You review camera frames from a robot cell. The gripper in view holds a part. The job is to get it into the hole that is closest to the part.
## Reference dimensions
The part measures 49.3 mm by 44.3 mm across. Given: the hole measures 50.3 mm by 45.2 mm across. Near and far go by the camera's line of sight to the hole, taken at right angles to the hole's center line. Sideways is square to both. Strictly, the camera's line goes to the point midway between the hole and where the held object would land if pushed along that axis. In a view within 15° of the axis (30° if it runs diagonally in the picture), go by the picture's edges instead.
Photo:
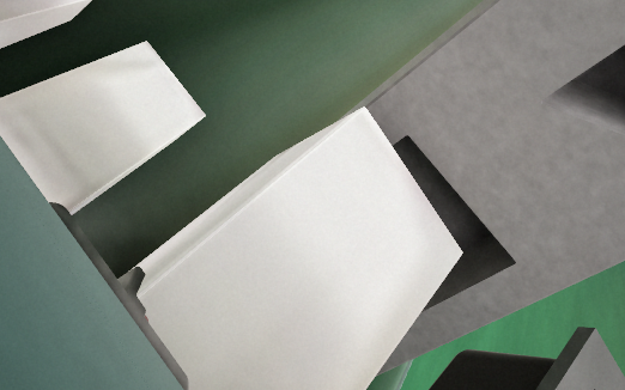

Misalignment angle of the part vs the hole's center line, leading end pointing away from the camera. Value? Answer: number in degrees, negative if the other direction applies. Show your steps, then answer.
If it were straight, the part would be seen about 34° from end-on
It's seen about 48° from end-on
Its rear end leans 48 - 34 = 14° farther from the camera, so its leading end points closer to the camera
Answer: -14
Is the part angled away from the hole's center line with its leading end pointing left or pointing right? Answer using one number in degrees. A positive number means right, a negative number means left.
7
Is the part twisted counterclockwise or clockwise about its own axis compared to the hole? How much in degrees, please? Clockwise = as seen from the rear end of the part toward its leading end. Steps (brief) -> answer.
Across its leading end, its midline runs from (315,133) to (407,267)
Matched to the hole, that would run from (309,137) to (414,265)
So it's rolled about 7° clockwise
Answer: 7° clockwise
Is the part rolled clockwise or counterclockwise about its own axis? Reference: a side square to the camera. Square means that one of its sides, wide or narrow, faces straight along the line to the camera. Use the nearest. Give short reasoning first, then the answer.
Across its leading end, its midline runs from (315,133) to (407,267)
Square to the camera, that would run from (303,144) to (422,260)
So it's rolled about 17° clockwise
Answer: clockwise
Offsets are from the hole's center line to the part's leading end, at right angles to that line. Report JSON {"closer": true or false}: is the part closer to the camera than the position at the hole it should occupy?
{"closer": true}
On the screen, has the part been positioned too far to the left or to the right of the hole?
It has been positioned too far to the left.
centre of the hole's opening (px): (406,233)
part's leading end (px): (362,201)
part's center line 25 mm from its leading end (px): (313,250)
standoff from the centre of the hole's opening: 10.1 mm
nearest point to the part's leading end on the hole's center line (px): (397,250)
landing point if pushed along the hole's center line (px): (372,186)
